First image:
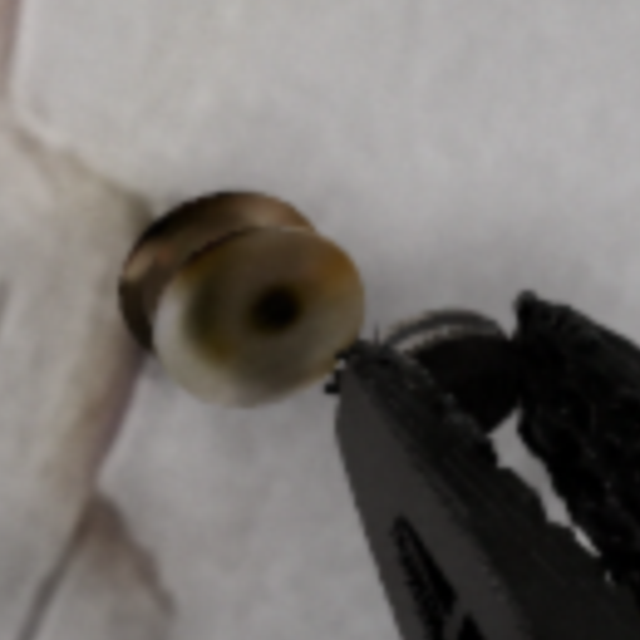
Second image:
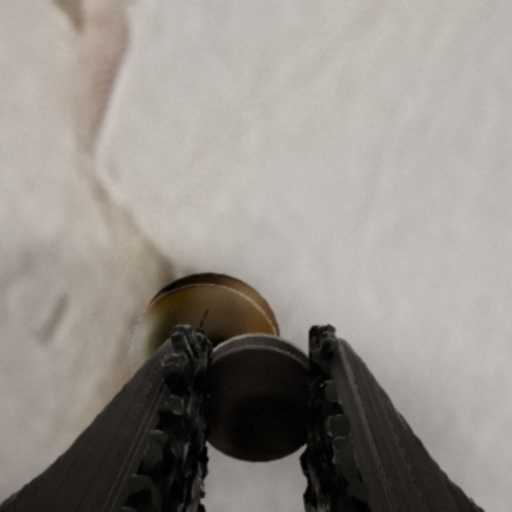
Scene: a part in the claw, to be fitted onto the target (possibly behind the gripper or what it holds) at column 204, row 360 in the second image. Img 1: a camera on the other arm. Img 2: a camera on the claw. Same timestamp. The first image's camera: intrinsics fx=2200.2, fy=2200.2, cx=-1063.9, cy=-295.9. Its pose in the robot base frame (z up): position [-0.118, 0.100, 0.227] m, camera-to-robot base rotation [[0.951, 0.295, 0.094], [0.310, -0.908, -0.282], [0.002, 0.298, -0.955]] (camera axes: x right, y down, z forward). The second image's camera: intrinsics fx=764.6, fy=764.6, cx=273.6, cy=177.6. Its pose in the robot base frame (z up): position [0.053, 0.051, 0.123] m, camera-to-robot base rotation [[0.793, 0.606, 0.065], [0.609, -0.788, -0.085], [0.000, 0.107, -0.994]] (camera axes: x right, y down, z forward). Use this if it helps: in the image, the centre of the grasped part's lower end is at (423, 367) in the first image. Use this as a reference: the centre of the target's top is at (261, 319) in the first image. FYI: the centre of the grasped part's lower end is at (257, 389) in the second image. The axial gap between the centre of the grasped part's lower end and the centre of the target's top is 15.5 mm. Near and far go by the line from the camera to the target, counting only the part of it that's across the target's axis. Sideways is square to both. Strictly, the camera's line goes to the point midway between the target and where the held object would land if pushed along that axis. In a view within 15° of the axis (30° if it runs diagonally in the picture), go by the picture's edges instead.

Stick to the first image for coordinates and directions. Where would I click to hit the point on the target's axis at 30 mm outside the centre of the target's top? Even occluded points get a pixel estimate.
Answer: (433, 488)
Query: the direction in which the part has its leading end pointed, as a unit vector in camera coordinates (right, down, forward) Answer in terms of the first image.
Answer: [-0.05, -0.45, 0.89]
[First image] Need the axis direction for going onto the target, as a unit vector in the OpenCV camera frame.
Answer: [0.00, -0.30, 0.95]
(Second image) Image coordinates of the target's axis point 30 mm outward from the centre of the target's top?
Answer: (180, 449)
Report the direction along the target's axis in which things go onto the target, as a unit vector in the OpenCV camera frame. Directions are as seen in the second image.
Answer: [0.00, -0.11, 0.99]
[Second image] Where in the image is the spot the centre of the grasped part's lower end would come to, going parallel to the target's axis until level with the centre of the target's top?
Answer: (260, 351)
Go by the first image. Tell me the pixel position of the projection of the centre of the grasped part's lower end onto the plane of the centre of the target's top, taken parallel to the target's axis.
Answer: (335, 287)
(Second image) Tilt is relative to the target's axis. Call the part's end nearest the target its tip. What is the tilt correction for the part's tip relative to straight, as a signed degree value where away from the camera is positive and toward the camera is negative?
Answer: +10°
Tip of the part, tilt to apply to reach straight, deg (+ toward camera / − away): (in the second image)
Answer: -10°
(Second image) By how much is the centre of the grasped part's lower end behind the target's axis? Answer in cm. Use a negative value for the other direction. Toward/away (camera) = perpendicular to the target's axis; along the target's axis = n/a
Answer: -0.28
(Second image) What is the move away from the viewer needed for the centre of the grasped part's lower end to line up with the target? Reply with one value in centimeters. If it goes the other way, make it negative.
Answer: 0.28
